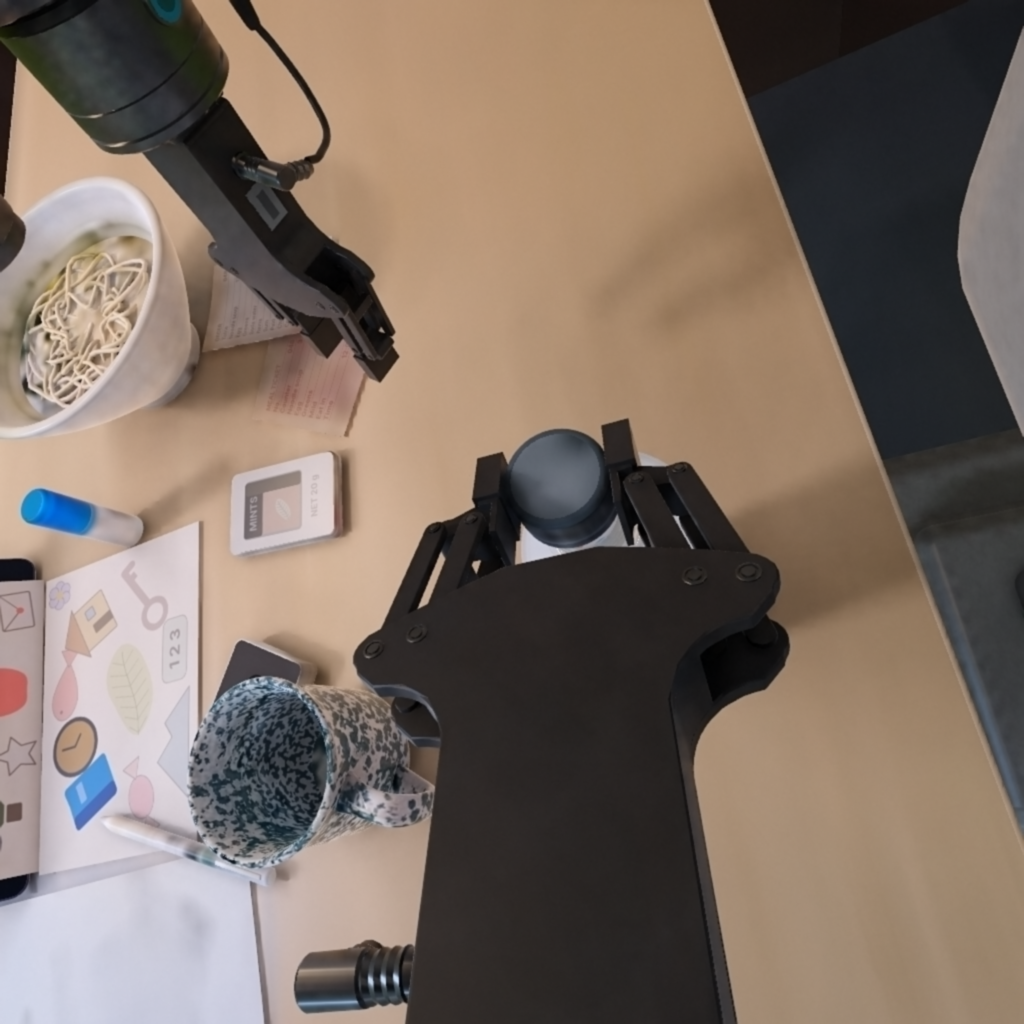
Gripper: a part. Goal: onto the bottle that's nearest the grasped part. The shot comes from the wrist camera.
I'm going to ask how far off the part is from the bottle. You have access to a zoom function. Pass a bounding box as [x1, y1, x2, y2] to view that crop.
[490, 420, 670, 600]
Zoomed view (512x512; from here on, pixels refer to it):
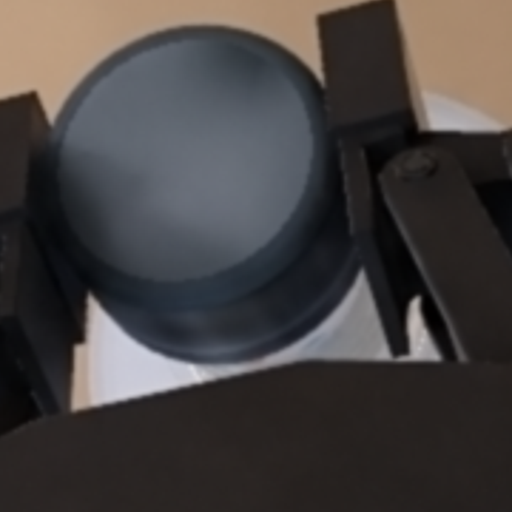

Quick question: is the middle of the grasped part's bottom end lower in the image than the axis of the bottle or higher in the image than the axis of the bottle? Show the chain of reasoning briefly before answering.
Leading end at (226, 226), bottle at (256, 261)
Gap along the axis ≈ 6.9 mm
Pushed straight on, it lands at (244, 243)
Its miss has a component of 18.8 px toward the top of the picture
Scale that way ≈ 9.01 px/mm
Offset = 18.8 / 9.01 = 2.1 mm
=> higher

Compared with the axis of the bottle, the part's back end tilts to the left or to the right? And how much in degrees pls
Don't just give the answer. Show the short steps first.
Leading end at (226, 226)
10 mm back along its center line: (202, 189)
If it were straight, that would be at (198, 199)
The difference has a component of 4.3 px to the right
At about 9.71 px/mm, that's 4.3 / 9.71 = 0.4 mm
Its back end leans asin(0.4 / 10) = 2° that way, so its leading end points to the left
=> right, 2°

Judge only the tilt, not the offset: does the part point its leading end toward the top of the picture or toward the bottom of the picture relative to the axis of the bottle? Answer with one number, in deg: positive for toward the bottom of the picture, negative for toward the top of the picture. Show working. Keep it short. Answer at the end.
Leading end at (226, 226)
10 mm back along its center line: (202, 189)
If it were straight, that would be at (198, 199)
The difference has a component of 9.8 px toward the top of the picture
At about 9.6 px/mm, that's 9.8 / 9.6 = 1.0 mm
Its back end leans asin(1.0 / 10) = 6° that way, so its leading end points toward the bottom of the picture
=> 6

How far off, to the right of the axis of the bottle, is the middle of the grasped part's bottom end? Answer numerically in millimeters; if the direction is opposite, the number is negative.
-1.2

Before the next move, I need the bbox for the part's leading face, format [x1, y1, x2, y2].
[85, 92, 374, 366]

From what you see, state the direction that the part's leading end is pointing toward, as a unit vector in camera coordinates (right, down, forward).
[0.31, 0.35, 0.88]

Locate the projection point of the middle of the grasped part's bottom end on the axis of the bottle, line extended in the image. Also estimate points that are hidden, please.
(238, 244)
